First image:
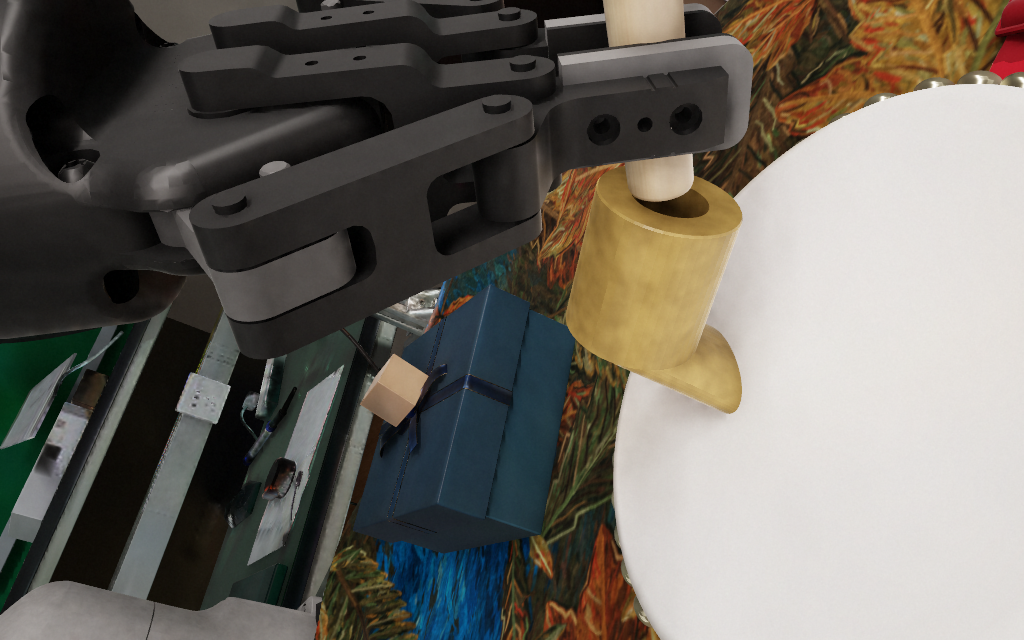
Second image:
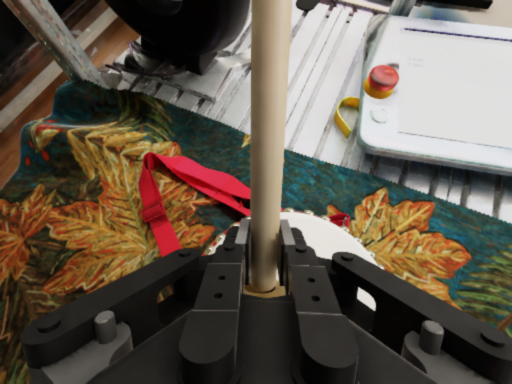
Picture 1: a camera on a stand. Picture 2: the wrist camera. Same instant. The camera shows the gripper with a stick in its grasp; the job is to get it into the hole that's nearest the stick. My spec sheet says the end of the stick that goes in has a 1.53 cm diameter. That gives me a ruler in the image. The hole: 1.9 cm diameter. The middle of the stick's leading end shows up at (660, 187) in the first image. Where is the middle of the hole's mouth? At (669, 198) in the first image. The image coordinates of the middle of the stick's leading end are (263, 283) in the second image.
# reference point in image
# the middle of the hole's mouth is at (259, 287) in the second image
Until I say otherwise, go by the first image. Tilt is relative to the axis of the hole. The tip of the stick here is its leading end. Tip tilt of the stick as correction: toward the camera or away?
As correction, the tip should be tilted 8° toward the camera.

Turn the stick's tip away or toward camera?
toward

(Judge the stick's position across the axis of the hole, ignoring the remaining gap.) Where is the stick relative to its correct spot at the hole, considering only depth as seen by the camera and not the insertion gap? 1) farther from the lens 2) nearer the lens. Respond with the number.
2

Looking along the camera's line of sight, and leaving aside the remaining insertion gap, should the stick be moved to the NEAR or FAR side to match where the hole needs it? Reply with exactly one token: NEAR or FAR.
FAR

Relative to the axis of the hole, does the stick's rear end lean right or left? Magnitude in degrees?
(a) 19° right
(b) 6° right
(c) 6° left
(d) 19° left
d

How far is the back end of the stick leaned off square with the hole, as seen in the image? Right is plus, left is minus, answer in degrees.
-19°
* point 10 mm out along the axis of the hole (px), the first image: (681, 159)
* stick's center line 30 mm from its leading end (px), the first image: (649, 62)
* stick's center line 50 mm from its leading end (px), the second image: (265, 205)
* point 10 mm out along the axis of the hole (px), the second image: (259, 270)
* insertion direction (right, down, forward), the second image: [-0.01, 1.00, 0.01]
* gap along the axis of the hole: 3.5 mm
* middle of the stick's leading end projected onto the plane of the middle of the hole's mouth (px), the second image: (263, 289)
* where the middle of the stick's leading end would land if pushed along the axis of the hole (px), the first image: (657, 200)

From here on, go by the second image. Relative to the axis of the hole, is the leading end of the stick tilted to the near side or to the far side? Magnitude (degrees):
far side, 20°

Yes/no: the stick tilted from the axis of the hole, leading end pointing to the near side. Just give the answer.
no

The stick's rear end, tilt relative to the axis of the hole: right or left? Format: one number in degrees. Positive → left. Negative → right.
-1

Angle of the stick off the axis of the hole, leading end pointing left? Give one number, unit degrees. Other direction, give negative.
1

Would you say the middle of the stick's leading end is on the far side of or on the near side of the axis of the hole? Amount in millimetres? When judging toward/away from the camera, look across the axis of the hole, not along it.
near side, 3.6 mm

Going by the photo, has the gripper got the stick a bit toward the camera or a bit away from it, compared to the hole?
A bit toward the camera, 3.6 mm.
